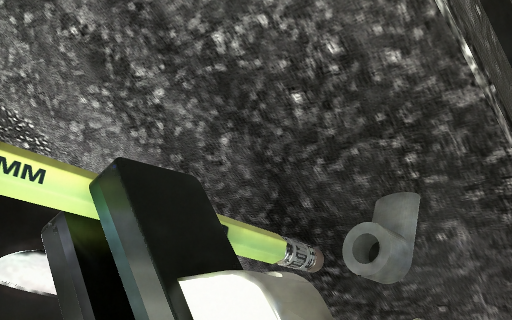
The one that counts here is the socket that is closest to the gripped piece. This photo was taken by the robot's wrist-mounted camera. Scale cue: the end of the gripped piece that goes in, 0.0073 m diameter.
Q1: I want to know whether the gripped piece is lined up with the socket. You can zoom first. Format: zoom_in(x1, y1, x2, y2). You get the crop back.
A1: zoom_in(240, 120, 440, 320)
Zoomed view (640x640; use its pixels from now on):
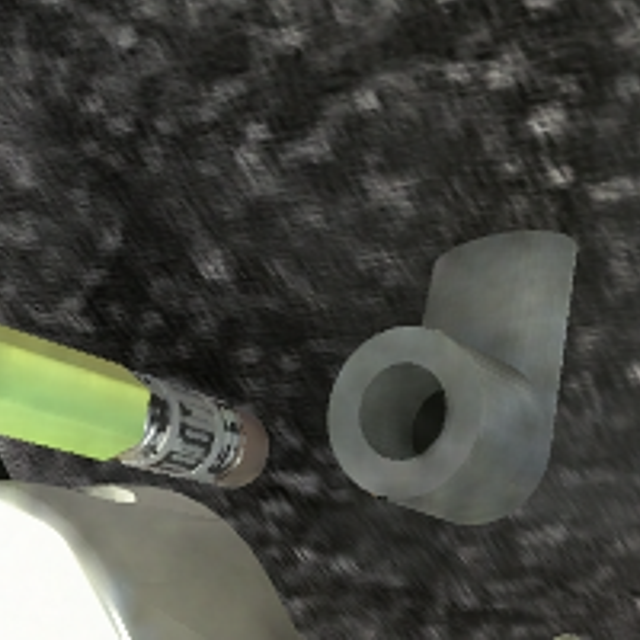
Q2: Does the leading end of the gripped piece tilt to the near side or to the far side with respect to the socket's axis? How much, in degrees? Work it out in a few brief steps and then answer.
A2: Leading end at (237, 449)
30 mm back along its center line: (30, 387)
If it were straight, that would be at (8, 371)
The difference has a component of 25.2 px to the near side
At about 9.51 px/mm, that's 25.2 / 9.51 = 2.6 mm
Its tail end leans asin(2.6 / 30) = 5° that way, so its leading end points to the far side
Answer: 5° to the far side
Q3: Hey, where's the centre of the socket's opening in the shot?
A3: (402, 411)
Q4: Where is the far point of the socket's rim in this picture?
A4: (362, 397)
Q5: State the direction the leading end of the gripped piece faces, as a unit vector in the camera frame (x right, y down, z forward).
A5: [0.60, 0.30, 0.74]
